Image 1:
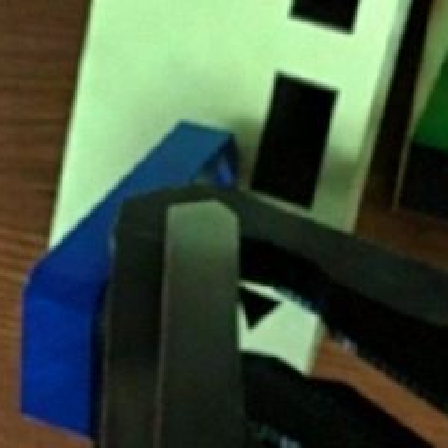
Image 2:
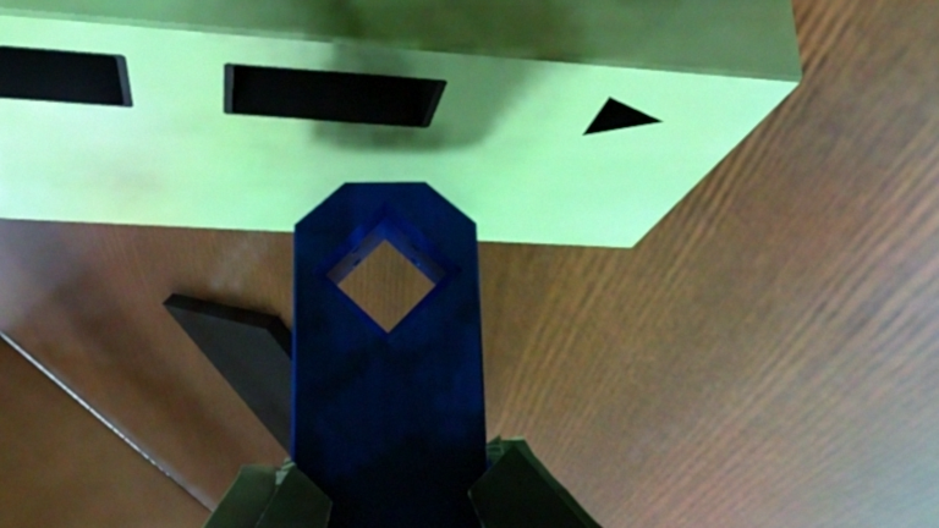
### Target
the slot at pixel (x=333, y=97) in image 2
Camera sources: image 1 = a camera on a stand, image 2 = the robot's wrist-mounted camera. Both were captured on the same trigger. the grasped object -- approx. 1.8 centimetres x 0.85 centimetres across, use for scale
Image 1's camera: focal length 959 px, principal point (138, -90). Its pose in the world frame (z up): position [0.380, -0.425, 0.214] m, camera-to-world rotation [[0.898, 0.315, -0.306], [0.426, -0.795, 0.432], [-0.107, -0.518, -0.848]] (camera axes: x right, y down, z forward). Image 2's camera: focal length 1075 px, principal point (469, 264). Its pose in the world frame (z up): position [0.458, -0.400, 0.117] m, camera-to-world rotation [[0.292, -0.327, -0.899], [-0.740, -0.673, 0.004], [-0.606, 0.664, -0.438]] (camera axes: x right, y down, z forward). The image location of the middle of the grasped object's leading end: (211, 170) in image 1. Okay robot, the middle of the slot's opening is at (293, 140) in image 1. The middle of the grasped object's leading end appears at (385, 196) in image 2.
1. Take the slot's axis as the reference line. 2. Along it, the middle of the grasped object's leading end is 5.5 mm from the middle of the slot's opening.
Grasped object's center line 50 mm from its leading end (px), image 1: (61, 356)
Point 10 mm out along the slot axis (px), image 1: (278, 165)
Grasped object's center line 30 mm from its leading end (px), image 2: (390, 490)
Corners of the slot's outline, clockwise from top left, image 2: (233, 65), (438, 81), (421, 126), (231, 112)
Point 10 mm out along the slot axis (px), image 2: (332, 194)
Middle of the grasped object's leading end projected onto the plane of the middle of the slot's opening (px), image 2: (384, 148)
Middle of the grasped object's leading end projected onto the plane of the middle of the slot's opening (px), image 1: (222, 157)

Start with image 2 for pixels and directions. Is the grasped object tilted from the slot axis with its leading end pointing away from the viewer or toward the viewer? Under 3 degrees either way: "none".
none

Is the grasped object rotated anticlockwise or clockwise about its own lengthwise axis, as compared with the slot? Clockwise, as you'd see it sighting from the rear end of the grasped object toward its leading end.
Anticlockwise

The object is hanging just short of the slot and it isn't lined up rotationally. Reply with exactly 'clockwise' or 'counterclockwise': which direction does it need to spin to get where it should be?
clockwise

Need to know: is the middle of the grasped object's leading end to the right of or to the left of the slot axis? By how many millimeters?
Right, 5.1 mm

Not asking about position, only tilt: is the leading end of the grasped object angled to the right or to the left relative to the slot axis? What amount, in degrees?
Left, 0.5 degrees

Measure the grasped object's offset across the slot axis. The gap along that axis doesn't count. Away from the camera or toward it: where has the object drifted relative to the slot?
Away from it

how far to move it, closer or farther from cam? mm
closer, 10.9 mm
